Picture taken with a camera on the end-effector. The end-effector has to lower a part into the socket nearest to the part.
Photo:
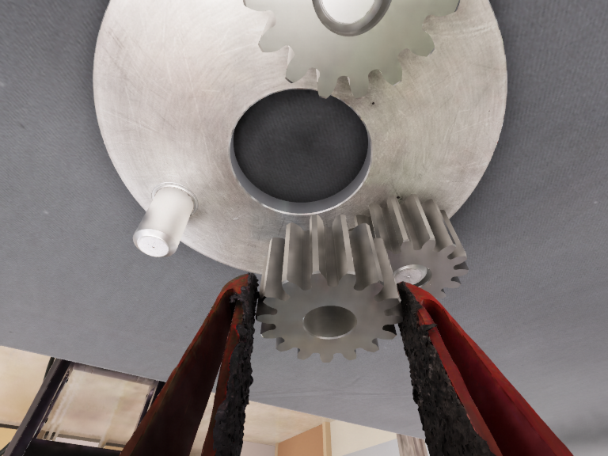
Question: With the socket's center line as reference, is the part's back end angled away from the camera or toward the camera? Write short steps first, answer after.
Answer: If it were straight, the part would be seen about 50° from end-on
It's seen about 44° from end-on
Its back end leans 50 - 44 = 6° toward the camera, so its leading end points away from the camera
=> Toward

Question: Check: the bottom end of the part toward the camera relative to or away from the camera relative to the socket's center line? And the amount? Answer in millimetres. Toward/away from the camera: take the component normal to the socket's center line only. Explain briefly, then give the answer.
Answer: Leading end at (325, 262), socket at (300, 161)
Gap along the axis ≈ 27.5 mm
Pushed straight in, it lands at (322, 211)
Its miss has a component of 50.9 px away from the camera
Scale that way ≈ 2.1 px/mm
Offset = 50.9 / 2.1 = 24.2 mm
=> Away, 24.2 mm

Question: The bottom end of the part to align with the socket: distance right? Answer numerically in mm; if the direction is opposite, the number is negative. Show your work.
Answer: Leading end at (325, 262), socket at (300, 161)
Gap along the axis ≈ 27.5 mm
Pushed straight in, it lands at (322, 211)
Its miss has a component of 20.5 px right
Scale that way ≈ 2.58 px/mm
Offset = 20.5 / 2.58 = 7.9 mm
=> -7.9
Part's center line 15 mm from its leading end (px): (327, 295)
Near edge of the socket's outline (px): (296, 88)
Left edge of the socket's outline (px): (230, 163)
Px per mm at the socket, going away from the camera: 2.4
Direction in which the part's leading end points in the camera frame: [0.01, -0.61, 0.79]
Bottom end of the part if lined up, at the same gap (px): (299, 210)
